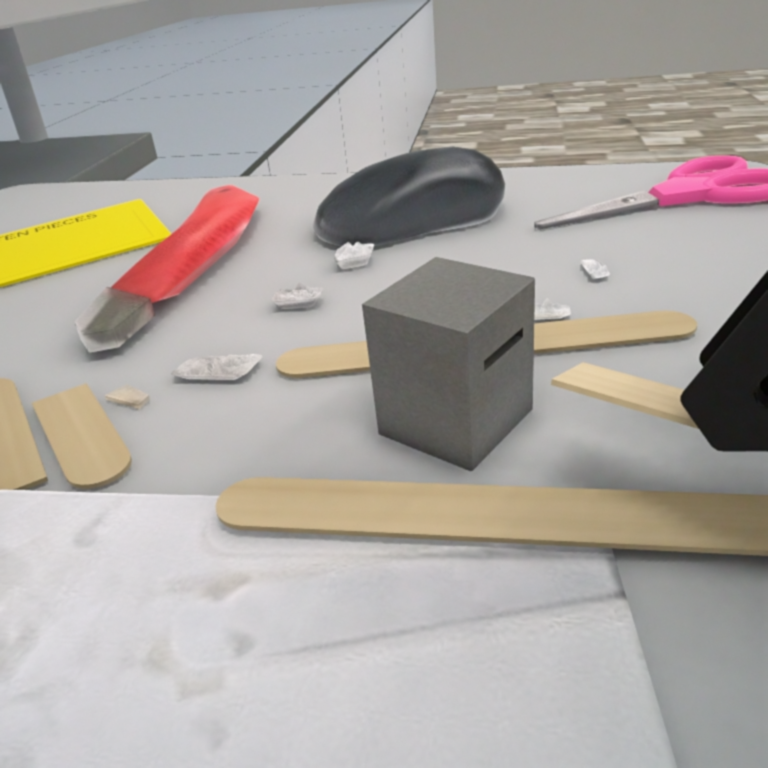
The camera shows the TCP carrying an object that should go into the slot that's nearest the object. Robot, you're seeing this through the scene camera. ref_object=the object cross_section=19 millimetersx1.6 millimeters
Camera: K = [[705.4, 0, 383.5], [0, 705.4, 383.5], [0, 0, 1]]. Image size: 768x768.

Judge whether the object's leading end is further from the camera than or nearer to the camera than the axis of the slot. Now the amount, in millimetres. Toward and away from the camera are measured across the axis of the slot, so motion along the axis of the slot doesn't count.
0 mm
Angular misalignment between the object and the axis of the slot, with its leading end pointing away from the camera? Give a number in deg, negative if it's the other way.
-0.2
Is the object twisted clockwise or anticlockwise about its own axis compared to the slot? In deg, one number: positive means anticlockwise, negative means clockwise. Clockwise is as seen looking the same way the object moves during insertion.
-15.4
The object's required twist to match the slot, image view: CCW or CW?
CCW
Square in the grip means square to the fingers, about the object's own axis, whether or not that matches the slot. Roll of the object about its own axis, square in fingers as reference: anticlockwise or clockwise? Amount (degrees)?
Clockwise, 4.1°
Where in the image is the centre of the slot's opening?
[504, 348]
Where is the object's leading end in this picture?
[567, 373]
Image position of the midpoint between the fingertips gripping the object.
[706, 400]
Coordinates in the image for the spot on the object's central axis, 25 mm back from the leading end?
[665, 400]
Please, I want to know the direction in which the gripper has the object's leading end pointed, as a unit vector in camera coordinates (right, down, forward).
[-0.78, -0.27, 0.56]
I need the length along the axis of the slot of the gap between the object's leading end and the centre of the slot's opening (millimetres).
19 mm
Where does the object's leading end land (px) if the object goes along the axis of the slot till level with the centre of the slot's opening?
[503, 354]
